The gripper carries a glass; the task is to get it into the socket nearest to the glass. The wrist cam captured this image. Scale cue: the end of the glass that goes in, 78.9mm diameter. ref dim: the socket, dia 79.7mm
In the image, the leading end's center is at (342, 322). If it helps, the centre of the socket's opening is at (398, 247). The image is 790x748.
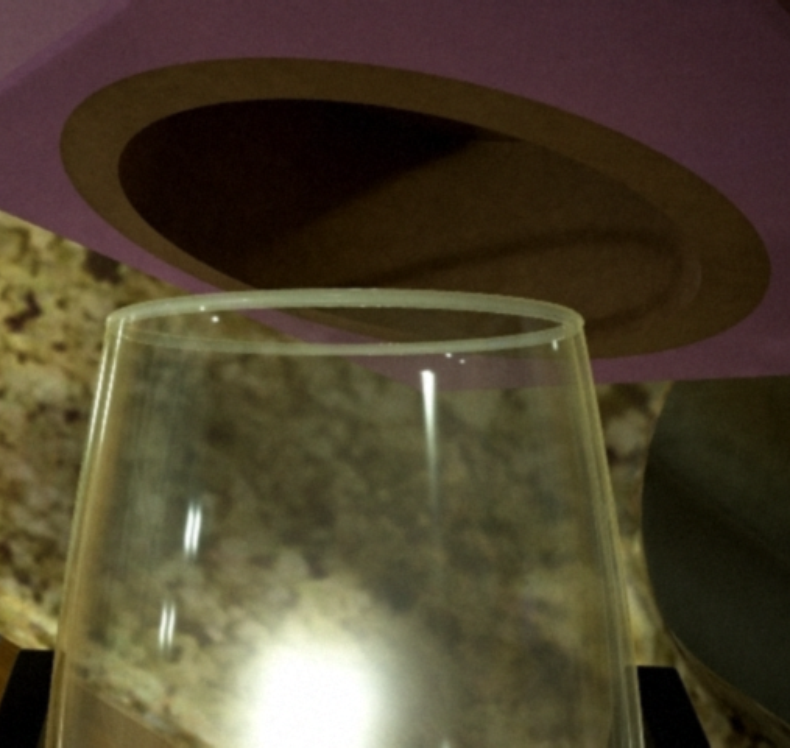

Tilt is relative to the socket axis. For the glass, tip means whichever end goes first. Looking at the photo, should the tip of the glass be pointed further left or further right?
It should be pointed further right.

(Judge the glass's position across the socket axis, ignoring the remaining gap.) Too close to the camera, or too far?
Too far.

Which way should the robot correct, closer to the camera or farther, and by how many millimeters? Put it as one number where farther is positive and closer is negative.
-10 mm

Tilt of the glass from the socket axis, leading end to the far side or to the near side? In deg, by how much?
9.5° to the near side

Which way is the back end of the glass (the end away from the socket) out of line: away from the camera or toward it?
Away from the camera

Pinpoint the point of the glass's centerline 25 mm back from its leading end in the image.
(342, 493)

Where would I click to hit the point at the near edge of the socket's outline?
(434, 115)

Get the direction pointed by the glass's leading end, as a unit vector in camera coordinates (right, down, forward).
[0.00, -1.00, 0.07]

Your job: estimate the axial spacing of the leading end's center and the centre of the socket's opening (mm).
9

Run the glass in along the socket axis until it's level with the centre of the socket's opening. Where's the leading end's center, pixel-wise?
(355, 263)
